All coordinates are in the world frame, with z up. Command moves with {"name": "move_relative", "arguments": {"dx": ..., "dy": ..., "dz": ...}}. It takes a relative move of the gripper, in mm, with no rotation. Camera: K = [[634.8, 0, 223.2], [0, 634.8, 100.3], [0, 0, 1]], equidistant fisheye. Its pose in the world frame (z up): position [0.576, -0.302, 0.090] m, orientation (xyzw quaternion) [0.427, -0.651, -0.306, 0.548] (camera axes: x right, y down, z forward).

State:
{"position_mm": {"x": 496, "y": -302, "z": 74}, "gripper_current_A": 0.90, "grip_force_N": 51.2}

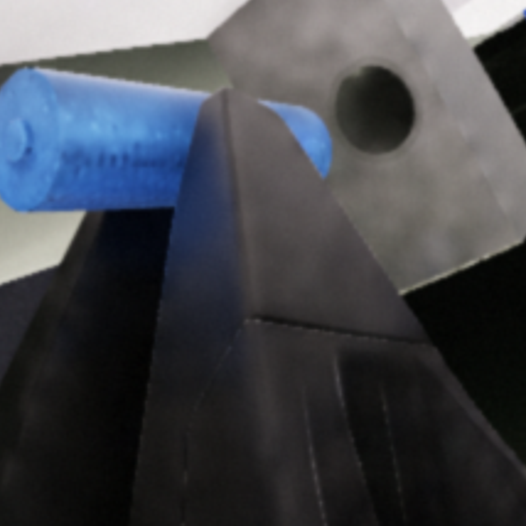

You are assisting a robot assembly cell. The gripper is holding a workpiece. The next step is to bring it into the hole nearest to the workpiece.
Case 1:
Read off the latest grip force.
51.2 N

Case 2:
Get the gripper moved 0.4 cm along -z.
{"name": "move_relative", "arguments": {"dx": 0, "dy": 0, "dz": -4}}
